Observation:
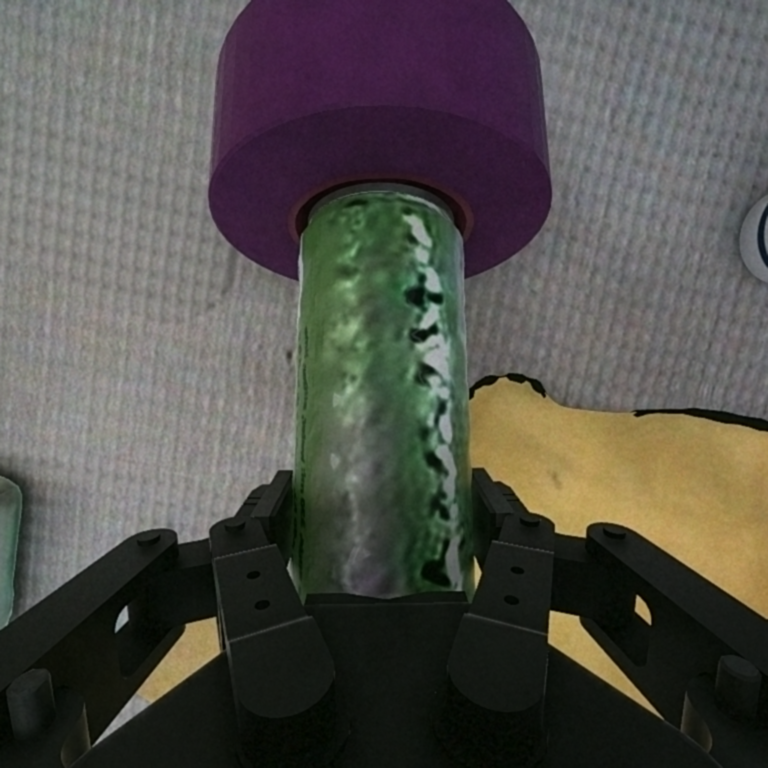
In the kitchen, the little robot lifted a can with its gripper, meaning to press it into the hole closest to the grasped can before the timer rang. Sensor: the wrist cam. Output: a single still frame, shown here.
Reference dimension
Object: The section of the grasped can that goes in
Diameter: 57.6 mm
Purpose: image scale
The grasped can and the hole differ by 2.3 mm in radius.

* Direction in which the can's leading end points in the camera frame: [0.00, -0.99, 0.17]
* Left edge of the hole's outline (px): (296, 232)
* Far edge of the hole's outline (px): (381, 268)
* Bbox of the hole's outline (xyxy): [295, 178, 466, 268]
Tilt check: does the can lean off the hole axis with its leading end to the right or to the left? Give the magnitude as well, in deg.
0 deg
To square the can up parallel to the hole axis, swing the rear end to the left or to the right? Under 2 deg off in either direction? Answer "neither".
neither
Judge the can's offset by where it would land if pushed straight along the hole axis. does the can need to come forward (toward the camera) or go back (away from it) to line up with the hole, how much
back, 4 mm
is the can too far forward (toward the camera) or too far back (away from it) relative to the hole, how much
too far forward, 4 mm
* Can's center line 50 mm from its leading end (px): (381, 363)
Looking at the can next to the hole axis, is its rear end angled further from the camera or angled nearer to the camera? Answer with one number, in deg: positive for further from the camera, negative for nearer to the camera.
0
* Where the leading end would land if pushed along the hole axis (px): (381, 225)
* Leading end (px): (381, 227)
